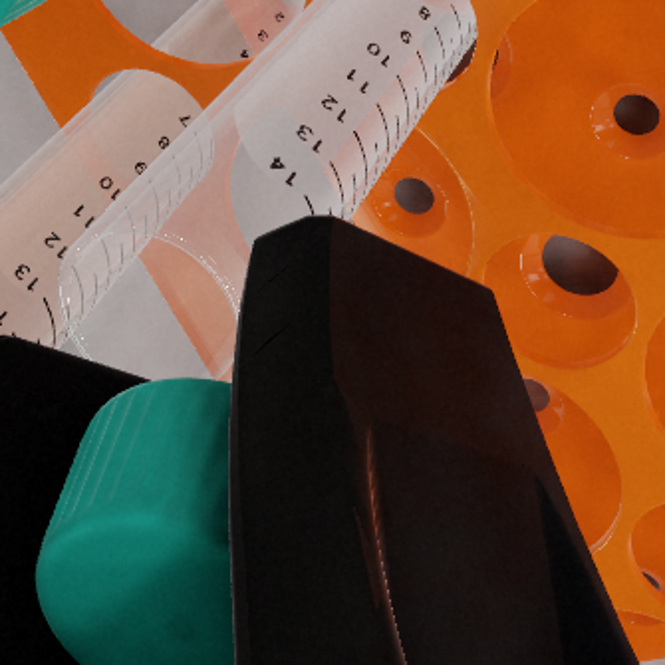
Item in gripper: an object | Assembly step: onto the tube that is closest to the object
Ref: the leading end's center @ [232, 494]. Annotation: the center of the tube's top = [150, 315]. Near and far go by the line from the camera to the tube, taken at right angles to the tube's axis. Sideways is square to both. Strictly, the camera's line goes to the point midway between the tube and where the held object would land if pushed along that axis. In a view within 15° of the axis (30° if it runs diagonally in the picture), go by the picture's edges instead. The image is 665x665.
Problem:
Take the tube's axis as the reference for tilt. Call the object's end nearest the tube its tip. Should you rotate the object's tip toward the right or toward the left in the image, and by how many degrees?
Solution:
Toward the right, 9°

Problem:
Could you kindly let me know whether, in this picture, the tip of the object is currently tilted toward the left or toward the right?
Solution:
The tip is tilted toward the left.

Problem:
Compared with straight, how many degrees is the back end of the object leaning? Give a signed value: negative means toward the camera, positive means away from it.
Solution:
+5°

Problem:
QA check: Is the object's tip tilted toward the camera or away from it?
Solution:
The tip is tilted 5° toward the camera.

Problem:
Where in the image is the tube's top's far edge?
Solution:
[107, 380]

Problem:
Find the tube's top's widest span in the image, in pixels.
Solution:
214

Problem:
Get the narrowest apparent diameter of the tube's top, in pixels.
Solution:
159

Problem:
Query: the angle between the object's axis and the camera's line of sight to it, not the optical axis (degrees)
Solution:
51

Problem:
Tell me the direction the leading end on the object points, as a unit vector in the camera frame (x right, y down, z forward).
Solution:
[0.32, -0.53, 0.78]

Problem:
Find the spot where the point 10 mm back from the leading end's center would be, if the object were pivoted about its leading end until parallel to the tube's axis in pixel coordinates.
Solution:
[170, 593]

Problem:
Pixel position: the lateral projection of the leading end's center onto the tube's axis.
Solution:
[58, 429]

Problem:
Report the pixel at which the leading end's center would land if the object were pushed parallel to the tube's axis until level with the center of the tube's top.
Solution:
[310, 370]

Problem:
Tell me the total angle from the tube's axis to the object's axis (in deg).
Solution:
10
